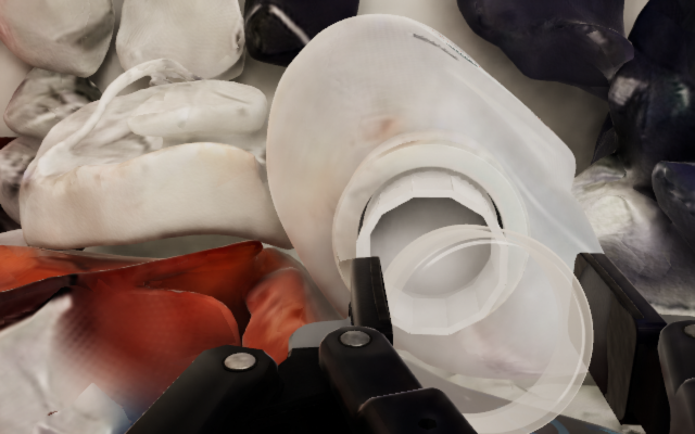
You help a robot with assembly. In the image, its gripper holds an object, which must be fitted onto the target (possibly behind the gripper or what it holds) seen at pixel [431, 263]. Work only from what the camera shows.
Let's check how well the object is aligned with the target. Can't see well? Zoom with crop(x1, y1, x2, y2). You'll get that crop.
crop(250, 20, 640, 410)
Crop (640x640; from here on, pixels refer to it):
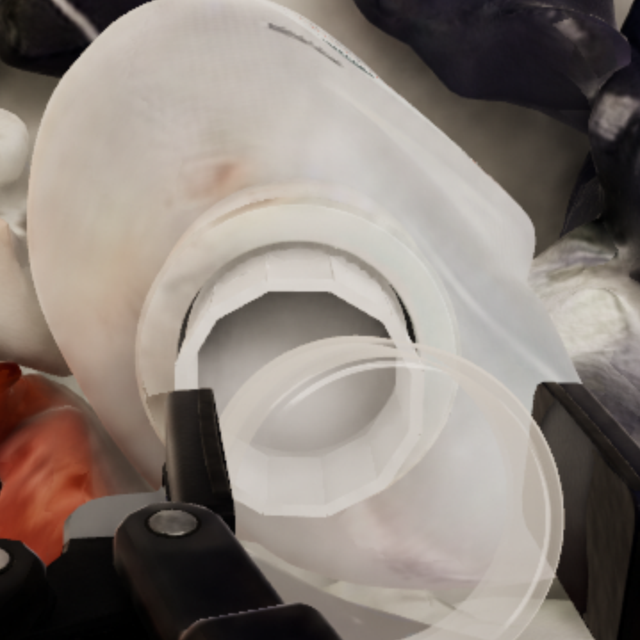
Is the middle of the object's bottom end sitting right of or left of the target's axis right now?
Right
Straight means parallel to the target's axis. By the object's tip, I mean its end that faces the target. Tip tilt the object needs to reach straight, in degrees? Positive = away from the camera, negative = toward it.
-13°
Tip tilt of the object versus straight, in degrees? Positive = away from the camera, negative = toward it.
+13°
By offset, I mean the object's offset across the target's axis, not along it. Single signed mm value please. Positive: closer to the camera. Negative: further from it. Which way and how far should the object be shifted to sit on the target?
10
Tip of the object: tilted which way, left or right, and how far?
8° to the left
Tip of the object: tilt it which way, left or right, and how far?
8° to the right
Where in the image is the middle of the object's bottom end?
(357, 493)
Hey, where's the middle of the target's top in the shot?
(298, 400)
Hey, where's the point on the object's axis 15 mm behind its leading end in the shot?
(377, 507)
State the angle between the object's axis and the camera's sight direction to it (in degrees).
12
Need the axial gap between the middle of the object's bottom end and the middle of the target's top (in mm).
16
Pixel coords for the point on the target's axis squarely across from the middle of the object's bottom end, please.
(299, 431)
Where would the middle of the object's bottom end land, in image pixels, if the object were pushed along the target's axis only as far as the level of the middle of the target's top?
(351, 457)
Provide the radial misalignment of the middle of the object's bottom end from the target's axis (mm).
13
